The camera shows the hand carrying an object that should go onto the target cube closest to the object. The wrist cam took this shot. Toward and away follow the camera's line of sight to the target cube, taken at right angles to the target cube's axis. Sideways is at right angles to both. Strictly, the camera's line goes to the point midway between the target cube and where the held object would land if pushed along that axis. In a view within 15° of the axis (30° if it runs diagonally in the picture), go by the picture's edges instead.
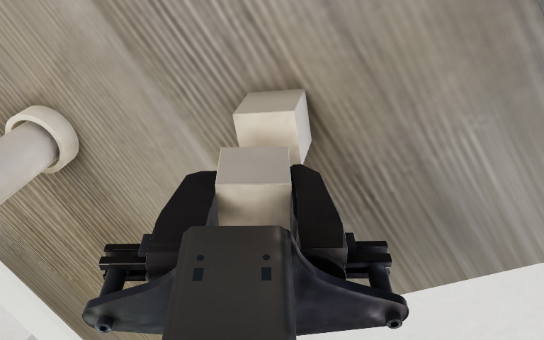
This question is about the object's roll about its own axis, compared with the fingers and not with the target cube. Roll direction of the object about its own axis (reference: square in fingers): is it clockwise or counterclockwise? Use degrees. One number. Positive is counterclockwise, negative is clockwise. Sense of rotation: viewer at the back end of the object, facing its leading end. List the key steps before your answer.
Across its leading end, its midline runs from (222, 175) to (287, 174)
Square in the fingers, that would run from (222, 175) to (287, 174)
So it's rolled about 0°
Answer: 0

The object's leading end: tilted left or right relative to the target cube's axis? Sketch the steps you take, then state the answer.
Leading end at (255, 174)
20 mm back along its center line: (254, 202)
If it were straight, that would be at (241, 200)
The difference has a component of 12.3 px right
At about 2.43 px/mm, that's 12.3 / 2.43 = 5.1 mm
Its back end leans asin(5.1 / 20) = 15° that way, so its leading end points left
Answer: Left

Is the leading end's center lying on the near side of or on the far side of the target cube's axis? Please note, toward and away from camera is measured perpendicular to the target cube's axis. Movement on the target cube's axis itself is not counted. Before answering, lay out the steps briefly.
Leading end at (255, 174), target cube at (267, 141)
Gap along the axis ≈ 20.9 mm
Pushed straight on, it lands at (267, 152)
Its miss has a component of 9.5 px to the far side
Scale that way ≈ 1.74 px/mm
Offset = 9.5 / 1.74 = 5.5 mm
Answer: Far side

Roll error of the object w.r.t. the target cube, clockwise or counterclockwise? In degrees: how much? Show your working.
Across its leading end, its midline runs from (222, 175) to (287, 174)
Matched to the target cube, that would run from (223, 179) to (287, 170)
So it's rolled about 9° clockwise
Answer: Clockwise, 9 degrees
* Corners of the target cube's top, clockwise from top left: (231, 113), (294, 110), (302, 168), (243, 168)
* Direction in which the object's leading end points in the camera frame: [-0.02, -0.56, 0.83]
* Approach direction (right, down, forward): [0.25, -0.52, 0.82]
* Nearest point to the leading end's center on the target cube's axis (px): (255, 163)
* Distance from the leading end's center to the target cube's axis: 6.0 mm
